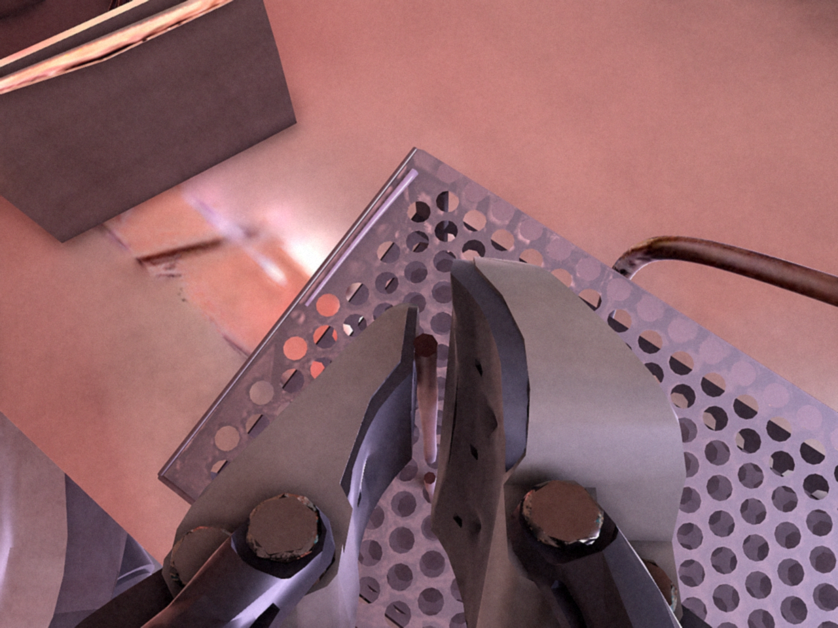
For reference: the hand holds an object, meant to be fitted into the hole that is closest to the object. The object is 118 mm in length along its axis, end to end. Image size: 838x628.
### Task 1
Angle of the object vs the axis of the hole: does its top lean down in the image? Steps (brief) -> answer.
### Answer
Leading end at x=430, y=457
50 mm back along its center line: x=429, y=427
If it were straight, that would be at x=427, y=439
The difference has a component of 11.6 px up in the image
At about 4.45 px/mm, that's 11.6 / 4.45 = 2.6 mm
Its top leans asin(2.6 / 50) = 3° that way, so its leading end points down in the image
=> no
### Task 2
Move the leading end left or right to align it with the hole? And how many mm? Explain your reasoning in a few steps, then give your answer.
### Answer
Leading end at x=430, y=457, hole at x=436, y=456
Gap along the axis ≈ 24.5 mm
Pushed straight in, it lands at x=431, y=464
Its miss has a component of 5.3 px left
Scale that way ≈ 3.13 px/mm
Offset = 5.3 / 3.13 = 1.7 mm
=> right, 1.7 mm
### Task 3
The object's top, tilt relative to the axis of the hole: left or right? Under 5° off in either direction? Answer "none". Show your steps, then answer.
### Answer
Leading end at x=430, y=457
50 mm back along its center line: x=429, y=427
If it were straight, that would be at x=427, y=439
The difference has a component of 2.0 px right
At about 4.43 px/mm, that's 2.0 / 4.43 = 0.5 mm
Its top leans asin(0.5 / 50) = 1° that way, so its leading end points left
=> none
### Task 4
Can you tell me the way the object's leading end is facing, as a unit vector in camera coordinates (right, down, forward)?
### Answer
[0.02, 0.31, 0.95]
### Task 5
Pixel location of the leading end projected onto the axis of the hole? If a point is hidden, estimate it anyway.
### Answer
x=436, y=449
